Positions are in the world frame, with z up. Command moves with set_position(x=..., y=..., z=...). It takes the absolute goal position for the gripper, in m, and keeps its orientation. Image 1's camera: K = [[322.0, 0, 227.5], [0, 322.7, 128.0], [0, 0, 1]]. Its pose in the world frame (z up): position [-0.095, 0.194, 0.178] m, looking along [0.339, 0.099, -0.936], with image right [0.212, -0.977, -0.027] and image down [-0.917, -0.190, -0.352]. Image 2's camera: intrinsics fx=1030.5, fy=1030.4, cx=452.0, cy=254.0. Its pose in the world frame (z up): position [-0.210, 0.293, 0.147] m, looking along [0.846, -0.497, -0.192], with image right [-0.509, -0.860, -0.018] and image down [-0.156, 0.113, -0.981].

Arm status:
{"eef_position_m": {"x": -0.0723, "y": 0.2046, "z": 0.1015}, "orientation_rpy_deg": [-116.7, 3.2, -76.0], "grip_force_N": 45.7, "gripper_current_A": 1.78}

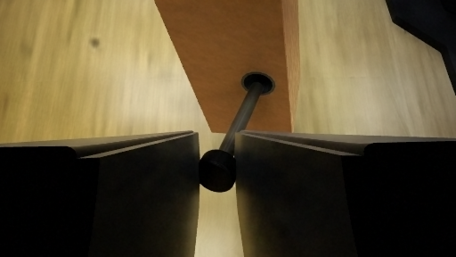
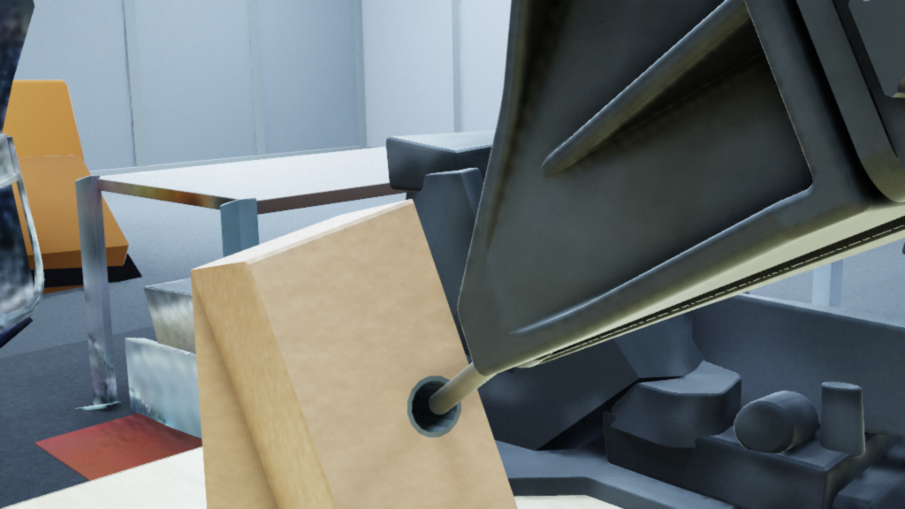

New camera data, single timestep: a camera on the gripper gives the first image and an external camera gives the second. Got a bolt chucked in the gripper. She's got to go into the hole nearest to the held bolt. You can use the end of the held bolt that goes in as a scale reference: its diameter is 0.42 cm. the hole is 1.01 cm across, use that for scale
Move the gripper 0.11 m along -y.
set_position(x=-0.0723, y=0.0946, z=0.1015)

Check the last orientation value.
[-116.7, 3.2, -76.0]
